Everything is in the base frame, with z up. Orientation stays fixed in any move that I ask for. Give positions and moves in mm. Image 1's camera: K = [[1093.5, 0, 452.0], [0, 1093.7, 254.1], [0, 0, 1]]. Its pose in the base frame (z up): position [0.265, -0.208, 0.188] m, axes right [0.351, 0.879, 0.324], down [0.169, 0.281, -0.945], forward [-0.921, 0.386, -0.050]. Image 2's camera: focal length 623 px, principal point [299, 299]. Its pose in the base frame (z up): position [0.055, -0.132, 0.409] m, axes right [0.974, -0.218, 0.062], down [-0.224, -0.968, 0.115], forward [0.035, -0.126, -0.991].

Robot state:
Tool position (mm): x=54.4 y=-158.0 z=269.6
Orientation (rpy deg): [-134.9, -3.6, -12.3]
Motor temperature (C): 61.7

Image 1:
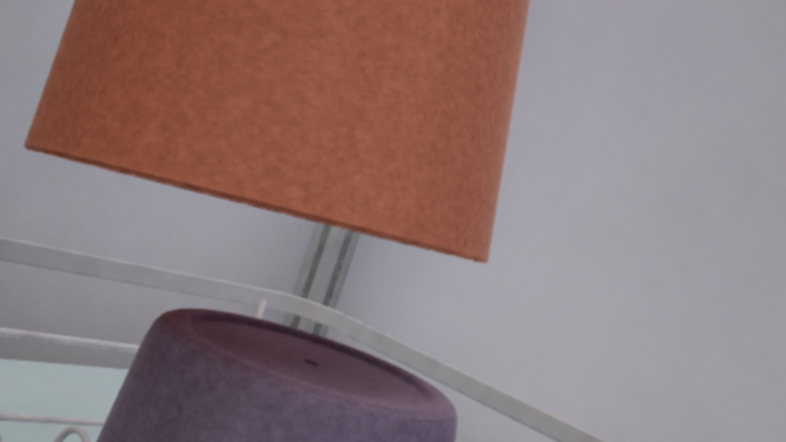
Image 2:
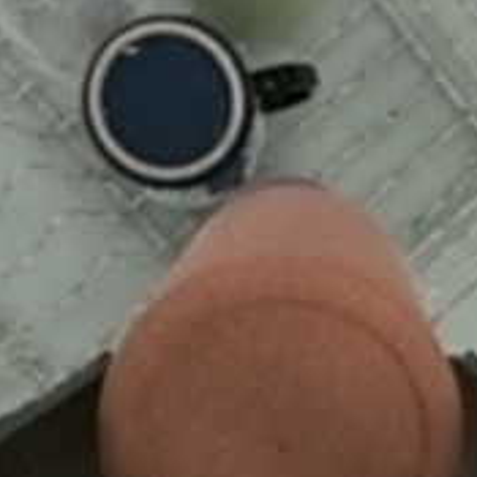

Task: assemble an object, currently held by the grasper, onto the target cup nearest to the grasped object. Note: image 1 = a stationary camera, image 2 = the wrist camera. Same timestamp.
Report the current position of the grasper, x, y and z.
x=54.4 y=-158.0 z=269.6

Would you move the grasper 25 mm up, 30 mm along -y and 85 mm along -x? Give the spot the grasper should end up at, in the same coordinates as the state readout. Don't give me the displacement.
x=-30.6 y=-188.0 z=294.6

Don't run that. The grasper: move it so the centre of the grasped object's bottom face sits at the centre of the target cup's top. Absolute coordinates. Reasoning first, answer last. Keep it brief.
Now at x=54.4 y=-158.0 z=269.6
Move by x=5.8 y=16.7 z=-23.9
x: 54.4 + 5.8 = 60.2
y: -158.0 + 16.7 = -141.3
z: 269.6 - 23.9 = 245.7
Answer: x=60.2 y=-141.3 z=245.7
